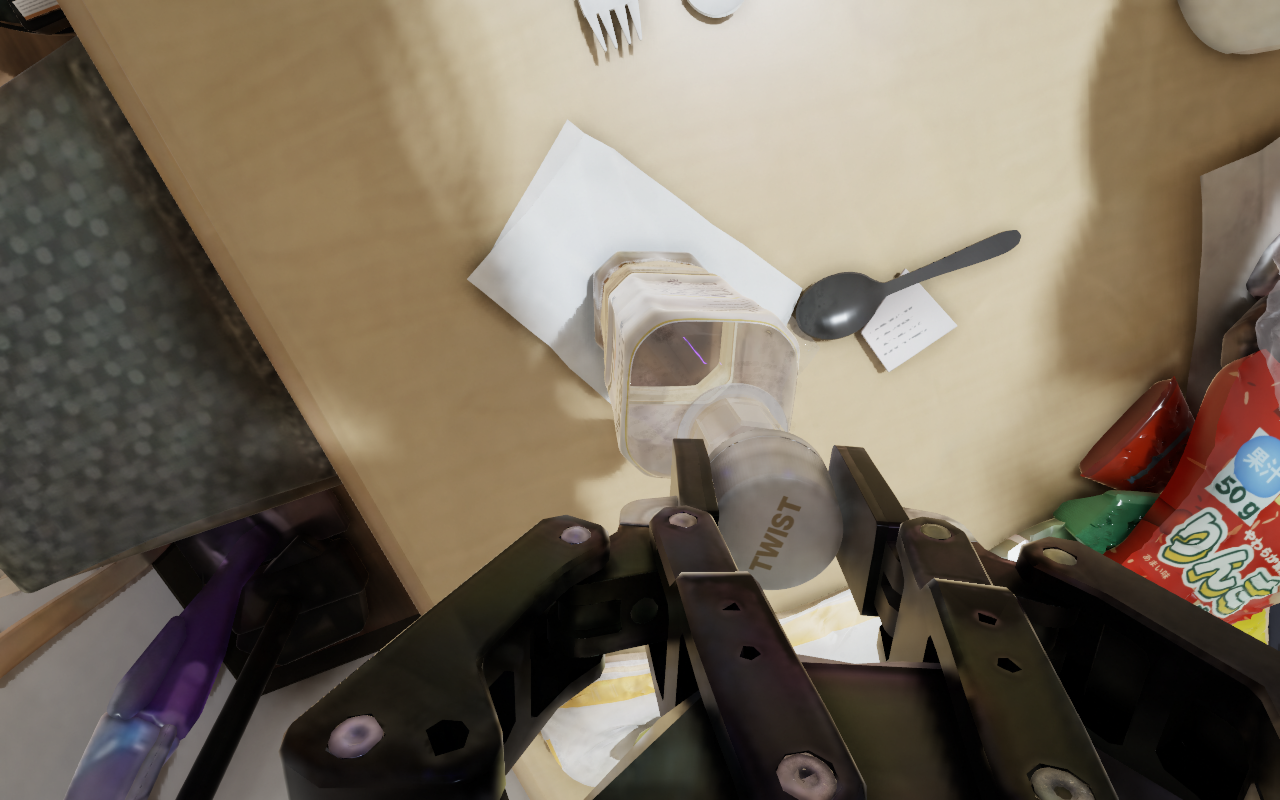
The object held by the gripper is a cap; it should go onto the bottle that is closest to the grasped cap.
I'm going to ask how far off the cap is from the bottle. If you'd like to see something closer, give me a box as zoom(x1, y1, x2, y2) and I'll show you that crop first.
zoom(660, 370, 880, 590)
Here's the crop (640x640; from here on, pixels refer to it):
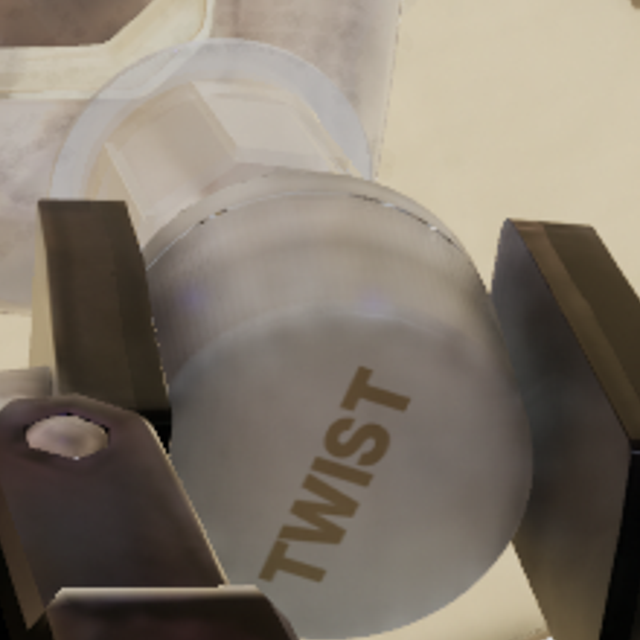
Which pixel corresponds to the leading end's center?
[297, 345]
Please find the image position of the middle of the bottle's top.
[263, 282]
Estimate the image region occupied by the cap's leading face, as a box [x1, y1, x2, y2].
[106, 171, 488, 507]
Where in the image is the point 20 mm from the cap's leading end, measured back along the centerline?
[334, 473]
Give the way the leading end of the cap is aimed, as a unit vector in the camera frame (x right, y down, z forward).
[0.02, -0.36, 0.93]
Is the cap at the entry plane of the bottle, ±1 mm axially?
no
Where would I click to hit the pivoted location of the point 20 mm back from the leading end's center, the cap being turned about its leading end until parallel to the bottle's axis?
[371, 464]
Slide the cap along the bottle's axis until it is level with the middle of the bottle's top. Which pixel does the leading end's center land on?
[259, 284]
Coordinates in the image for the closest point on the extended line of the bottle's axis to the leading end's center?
[301, 342]
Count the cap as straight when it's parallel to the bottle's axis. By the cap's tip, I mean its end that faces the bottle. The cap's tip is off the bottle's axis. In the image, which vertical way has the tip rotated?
Up
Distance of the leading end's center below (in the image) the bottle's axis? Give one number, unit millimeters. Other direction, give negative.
0.2
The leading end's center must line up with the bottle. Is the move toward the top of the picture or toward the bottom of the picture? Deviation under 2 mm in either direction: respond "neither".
neither
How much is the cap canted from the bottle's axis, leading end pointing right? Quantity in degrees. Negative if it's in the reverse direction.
7.7
